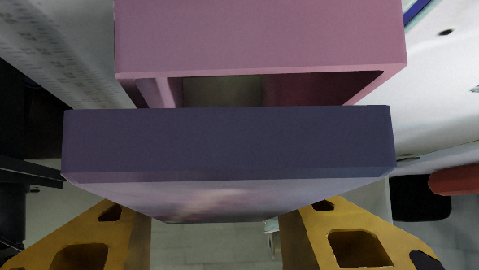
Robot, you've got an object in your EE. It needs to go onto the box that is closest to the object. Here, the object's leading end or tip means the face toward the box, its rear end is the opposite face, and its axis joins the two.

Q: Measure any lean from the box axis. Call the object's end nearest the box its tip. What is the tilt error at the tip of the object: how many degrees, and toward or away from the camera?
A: 5° away from the camera
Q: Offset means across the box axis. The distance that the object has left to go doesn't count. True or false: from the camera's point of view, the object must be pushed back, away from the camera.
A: False
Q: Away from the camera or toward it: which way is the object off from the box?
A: away
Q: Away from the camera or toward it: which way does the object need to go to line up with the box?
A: toward
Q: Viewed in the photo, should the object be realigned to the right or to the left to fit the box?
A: Right
